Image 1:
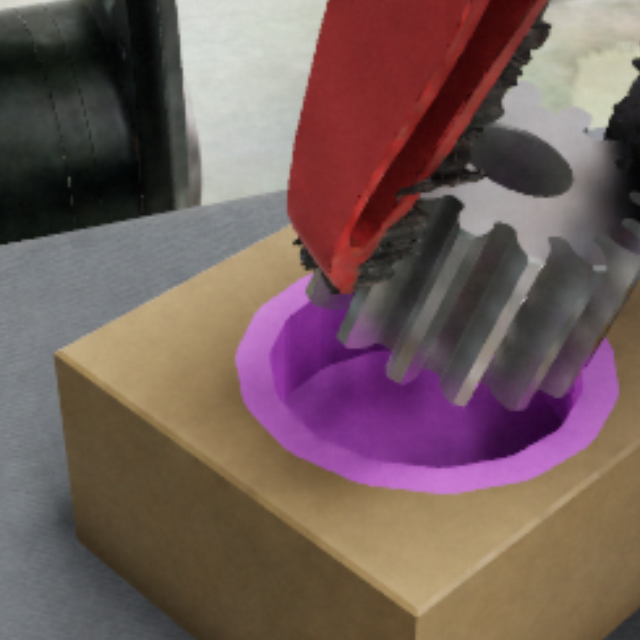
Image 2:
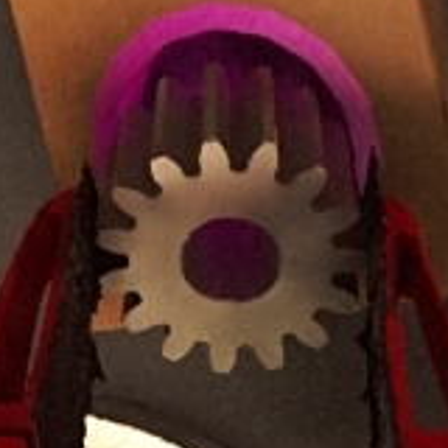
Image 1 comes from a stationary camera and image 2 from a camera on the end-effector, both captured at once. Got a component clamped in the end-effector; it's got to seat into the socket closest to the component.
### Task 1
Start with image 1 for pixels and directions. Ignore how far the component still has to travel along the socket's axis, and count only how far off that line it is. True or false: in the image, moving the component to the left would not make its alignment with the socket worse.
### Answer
True
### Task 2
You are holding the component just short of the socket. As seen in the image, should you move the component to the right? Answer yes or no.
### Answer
No
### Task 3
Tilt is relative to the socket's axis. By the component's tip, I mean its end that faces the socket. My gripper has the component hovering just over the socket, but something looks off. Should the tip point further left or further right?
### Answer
Further right.
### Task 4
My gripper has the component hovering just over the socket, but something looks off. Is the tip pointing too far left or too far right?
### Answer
Too far left.
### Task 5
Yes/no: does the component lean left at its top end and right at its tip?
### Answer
no
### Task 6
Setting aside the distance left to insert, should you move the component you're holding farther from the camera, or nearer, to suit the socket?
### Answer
Nearer
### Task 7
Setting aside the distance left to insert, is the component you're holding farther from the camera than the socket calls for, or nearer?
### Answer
Farther
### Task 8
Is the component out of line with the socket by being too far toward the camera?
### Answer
No
